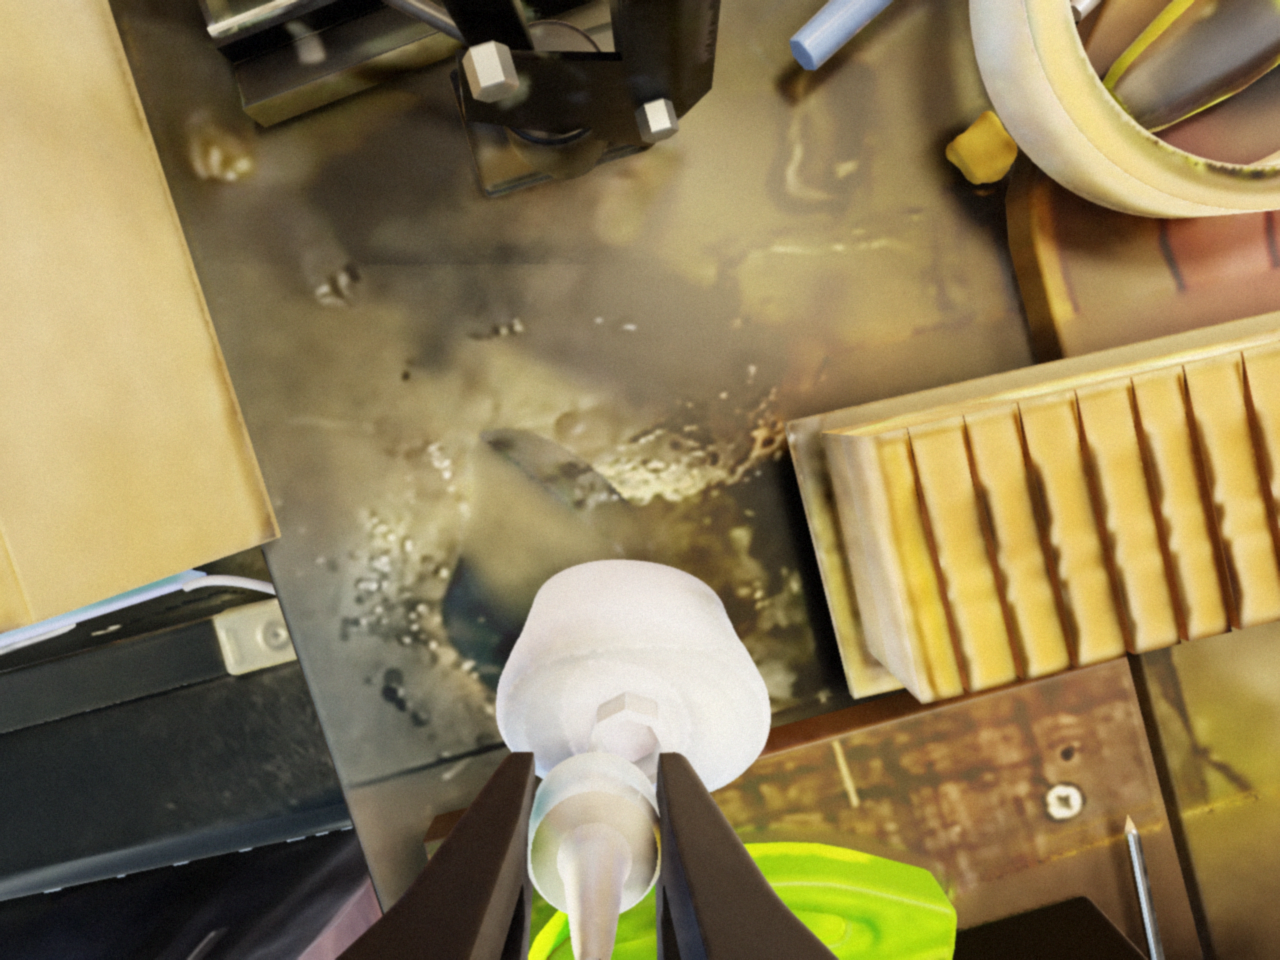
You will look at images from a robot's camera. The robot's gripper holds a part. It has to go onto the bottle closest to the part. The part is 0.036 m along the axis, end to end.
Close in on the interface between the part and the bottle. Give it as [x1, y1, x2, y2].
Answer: [370, 590, 740, 960]
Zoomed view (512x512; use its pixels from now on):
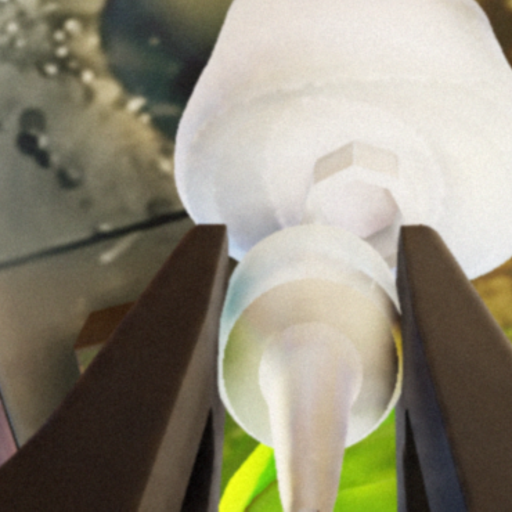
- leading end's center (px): (311, 313)
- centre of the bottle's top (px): (359, 223)
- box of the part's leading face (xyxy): [222, 224, 400, 403]
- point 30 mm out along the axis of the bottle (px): (358, 374)
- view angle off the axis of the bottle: 21.9°
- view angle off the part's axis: 20.5°
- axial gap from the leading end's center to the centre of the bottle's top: 13.7 mm
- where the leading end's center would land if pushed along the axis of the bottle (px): (317, 251)
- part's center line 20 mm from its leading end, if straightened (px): (300, 438)
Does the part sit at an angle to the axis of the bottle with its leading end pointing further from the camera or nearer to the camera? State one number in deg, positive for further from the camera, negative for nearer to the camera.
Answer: 5.4
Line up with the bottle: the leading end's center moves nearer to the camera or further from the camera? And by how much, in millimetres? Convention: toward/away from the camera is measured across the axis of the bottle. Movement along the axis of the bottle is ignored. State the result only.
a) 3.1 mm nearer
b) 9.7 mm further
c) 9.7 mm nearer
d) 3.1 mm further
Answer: a
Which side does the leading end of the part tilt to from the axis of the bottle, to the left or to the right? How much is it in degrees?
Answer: 1.8° left
